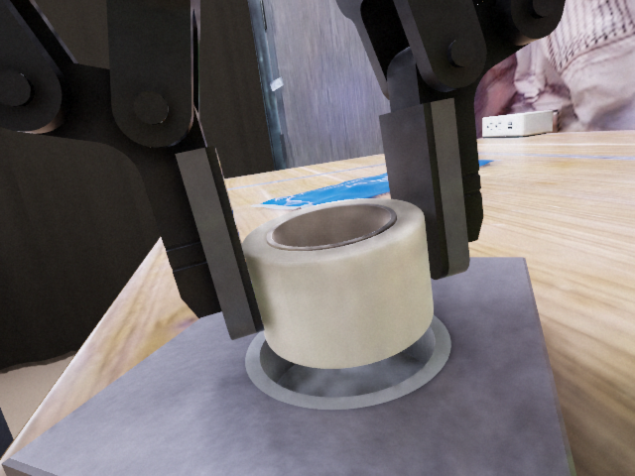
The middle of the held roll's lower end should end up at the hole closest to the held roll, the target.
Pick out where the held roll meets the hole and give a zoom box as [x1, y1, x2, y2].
[170, 116, 530, 476]
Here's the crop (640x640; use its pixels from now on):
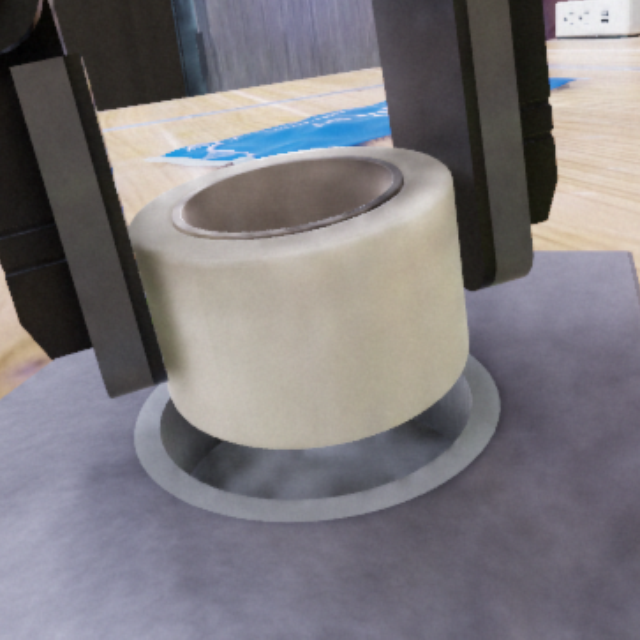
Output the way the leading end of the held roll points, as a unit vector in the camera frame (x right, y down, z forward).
[0.18, 0.93, 0.32]
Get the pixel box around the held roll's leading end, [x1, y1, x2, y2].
[169, 285, 468, 451]
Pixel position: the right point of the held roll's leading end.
(463,328)
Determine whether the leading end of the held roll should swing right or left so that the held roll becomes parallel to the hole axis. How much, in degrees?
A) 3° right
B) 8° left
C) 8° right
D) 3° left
D
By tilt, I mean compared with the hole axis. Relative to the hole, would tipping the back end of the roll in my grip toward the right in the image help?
Yes
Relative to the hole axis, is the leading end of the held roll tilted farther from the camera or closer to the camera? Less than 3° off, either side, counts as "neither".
Farther
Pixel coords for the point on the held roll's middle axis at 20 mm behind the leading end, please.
(289,214)
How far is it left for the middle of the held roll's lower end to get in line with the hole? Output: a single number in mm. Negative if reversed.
1.2
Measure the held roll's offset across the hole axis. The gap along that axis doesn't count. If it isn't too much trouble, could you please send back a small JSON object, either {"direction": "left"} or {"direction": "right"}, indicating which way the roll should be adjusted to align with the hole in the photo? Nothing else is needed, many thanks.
{"direction": "left"}
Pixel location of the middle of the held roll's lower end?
(315,353)
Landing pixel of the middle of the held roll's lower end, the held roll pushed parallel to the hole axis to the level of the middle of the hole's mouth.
(320,390)
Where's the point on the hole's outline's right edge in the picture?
(465,379)
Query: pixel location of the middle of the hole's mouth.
(312,397)
